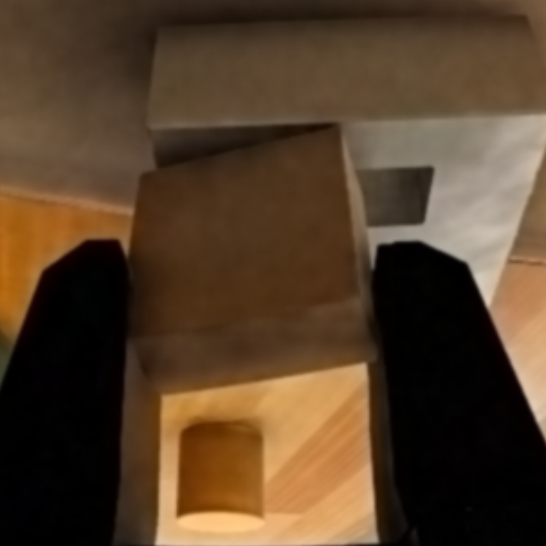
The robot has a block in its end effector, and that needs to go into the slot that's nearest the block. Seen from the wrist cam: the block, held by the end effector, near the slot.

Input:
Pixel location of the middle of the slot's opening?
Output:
(330,201)
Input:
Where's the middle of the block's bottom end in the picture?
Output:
(251,182)
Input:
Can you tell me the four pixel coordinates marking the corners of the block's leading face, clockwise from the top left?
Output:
(137,171), (339,123), (363,193), (174,234)
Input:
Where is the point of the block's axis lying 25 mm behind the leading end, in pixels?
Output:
(250,326)
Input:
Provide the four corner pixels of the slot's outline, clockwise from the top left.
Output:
(226,174), (435,166), (423,224), (234,232)
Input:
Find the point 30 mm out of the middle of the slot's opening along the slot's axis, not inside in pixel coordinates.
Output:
(343,383)
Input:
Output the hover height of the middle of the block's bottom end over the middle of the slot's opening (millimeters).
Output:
1.8 mm
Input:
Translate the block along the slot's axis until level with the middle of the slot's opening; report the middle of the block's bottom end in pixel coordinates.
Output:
(251,172)
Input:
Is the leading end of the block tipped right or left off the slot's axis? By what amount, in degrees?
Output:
0°
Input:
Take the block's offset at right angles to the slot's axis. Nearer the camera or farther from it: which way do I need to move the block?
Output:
Farther from it.
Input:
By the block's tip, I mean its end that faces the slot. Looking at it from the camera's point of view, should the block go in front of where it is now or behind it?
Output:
behind
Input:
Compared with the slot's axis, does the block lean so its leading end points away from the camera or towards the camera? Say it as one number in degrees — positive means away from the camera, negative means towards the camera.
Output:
7
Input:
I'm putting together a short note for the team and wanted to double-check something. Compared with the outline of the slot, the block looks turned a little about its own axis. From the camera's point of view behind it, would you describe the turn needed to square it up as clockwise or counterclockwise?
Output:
Clockwise
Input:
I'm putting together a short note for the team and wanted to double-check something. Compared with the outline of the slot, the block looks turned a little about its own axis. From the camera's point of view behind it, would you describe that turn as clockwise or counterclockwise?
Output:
Counterclockwise
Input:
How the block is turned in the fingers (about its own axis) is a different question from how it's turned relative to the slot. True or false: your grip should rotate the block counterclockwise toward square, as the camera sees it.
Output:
False
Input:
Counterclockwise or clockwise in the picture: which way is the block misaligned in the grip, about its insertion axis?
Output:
counterclockwise
